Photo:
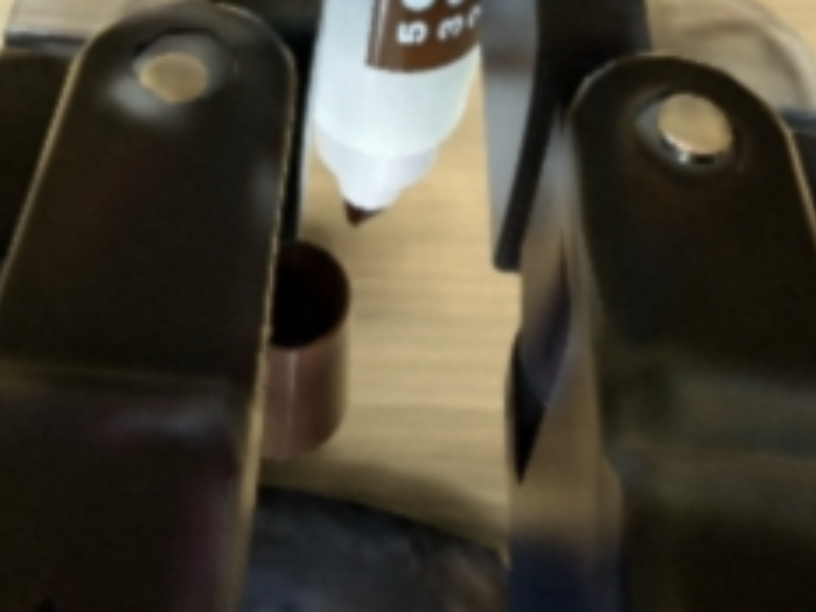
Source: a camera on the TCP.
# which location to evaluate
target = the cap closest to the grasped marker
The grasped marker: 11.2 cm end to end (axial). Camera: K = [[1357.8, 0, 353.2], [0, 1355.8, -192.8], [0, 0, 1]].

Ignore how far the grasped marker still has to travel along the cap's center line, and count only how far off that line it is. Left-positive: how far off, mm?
-7.7 mm
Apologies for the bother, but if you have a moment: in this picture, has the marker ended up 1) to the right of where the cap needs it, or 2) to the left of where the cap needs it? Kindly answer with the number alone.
1
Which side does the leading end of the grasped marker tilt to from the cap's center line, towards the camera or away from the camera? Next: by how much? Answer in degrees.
2 deg towards
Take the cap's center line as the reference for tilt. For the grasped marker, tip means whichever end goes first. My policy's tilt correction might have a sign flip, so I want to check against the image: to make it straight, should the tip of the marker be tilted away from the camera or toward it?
The tip should be tilted away from the camera.
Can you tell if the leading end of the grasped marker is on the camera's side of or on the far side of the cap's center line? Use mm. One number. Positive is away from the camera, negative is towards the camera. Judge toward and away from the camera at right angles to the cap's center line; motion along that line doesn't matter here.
-4.8
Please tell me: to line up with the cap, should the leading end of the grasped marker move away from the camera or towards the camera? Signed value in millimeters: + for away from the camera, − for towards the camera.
+4.8
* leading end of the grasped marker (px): (367, 218)
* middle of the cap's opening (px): (288, 292)
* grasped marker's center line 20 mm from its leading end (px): (386, 94)
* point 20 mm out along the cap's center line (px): (299, 194)
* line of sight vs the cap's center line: 31 deg
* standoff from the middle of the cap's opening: 24.2 mm
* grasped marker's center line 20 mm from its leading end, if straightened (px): (386, 99)
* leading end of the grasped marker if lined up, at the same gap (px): (301, 171)
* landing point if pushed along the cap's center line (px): (347, 337)
